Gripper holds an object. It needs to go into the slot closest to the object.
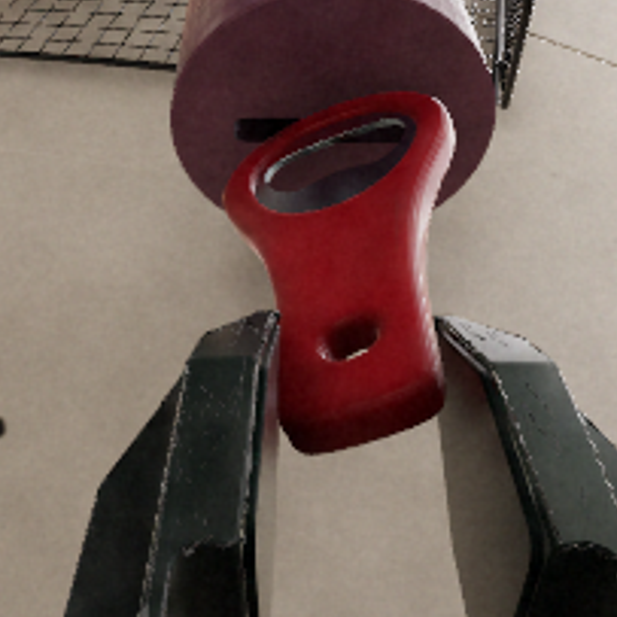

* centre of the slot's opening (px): (335, 130)
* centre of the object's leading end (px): (331, 115)
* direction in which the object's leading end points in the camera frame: [0.01, -0.54, 0.84]
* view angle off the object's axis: 21°
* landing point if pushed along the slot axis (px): (328, 95)
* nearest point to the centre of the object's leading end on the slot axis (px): (337, 151)
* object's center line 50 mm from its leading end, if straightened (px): (347, 290)

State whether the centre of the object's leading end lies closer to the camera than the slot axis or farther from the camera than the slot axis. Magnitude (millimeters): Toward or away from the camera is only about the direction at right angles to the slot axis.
closer, 10.6 mm

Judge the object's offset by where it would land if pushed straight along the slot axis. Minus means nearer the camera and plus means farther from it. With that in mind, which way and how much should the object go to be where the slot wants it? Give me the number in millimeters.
+10.6 mm

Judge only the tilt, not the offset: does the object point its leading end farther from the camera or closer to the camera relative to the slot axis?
farther

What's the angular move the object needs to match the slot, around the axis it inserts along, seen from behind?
25 degrees clockwise

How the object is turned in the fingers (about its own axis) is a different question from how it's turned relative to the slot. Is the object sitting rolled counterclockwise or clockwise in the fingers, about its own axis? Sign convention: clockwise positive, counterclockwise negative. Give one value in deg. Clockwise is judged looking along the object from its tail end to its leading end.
-22
